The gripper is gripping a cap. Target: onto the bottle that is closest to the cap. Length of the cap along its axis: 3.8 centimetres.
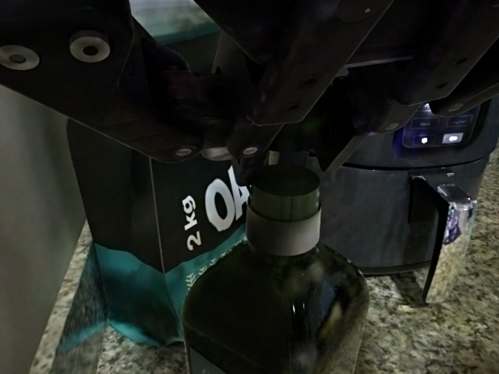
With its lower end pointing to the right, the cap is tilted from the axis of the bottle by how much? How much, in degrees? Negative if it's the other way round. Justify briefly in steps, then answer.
Lower end at [288, 132]
10 mm back along its center line: [288, 107]
If it were straight, that would be at [290, 106]
The difference has a component of 1.7 px to the left
At about 2.81 px/mm, that's 1.7 / 2.81 = 0.6 mm
Its tail end leans asin(0.6 / 10) = 3° that way, so its lower end points to the right
=> 3

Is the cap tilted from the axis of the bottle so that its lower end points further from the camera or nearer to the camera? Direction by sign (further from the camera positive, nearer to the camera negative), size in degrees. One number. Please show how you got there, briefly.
Lower end at [288, 132]
10 mm back along its center line: [288, 107]
If it were straight, that would be at [290, 106]
The difference has a component of 0.6 px nearer to the camera
At about 0.86 px/mm, that's 0.6 / 0.86 = 0.7 mm
Its tail end leans asin(0.7 / 10) = 4° that way, so its lower end points further from the camera
=> 4
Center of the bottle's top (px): [285, 178]
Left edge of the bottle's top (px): [251, 176]
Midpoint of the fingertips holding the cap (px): [282, 157]
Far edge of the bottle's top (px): [286, 163]
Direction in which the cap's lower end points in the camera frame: [0.06, 0.83, 0.55]
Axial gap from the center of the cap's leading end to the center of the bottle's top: 19.6 mm
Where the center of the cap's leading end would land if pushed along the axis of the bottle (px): [285, 179]
